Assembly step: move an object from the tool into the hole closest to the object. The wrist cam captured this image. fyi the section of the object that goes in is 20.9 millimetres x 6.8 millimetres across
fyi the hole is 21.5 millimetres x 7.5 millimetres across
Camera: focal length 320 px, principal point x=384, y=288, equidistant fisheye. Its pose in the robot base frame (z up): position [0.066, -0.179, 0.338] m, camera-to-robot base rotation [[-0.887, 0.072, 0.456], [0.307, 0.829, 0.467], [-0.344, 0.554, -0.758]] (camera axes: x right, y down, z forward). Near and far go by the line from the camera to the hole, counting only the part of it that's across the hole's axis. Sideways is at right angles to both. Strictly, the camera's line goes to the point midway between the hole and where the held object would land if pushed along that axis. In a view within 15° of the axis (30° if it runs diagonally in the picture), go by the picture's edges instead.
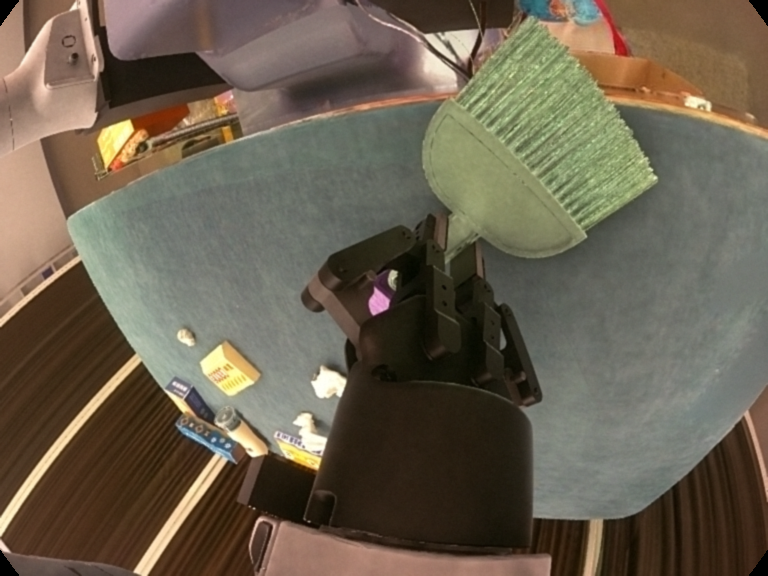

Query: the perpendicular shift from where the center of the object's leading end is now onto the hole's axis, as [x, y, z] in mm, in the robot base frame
[0.4, -0.6, 5.0]

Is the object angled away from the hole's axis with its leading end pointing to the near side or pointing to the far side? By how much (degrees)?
far side, 1°

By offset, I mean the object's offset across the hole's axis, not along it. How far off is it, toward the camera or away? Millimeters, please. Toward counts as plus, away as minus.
-5.1 mm

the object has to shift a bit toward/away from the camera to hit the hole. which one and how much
toward, 5.1 mm

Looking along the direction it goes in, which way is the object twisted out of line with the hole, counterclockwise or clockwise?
It's twisted 12° counterclockwise out of line.

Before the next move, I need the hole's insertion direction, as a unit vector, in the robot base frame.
[0.83, 0.55, 0.00]

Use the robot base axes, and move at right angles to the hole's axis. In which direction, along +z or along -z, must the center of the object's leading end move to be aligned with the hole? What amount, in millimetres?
+z, 5.0 mm

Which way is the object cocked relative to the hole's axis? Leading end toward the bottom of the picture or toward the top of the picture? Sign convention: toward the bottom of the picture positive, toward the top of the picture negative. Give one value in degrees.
-1

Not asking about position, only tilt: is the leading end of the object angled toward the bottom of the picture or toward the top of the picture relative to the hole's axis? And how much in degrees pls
up, 1°

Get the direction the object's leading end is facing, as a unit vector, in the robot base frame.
[0.84, 0.54, -0.02]
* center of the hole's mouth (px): x=390, y=290
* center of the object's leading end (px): x=394, y=286
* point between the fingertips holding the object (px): x=449, y=241
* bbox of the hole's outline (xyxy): [377, 278, 402, 302]
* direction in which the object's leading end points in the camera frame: [-0.57, 0.50, 0.65]
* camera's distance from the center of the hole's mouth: 23.7 cm
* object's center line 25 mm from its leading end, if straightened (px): x=415, y=268
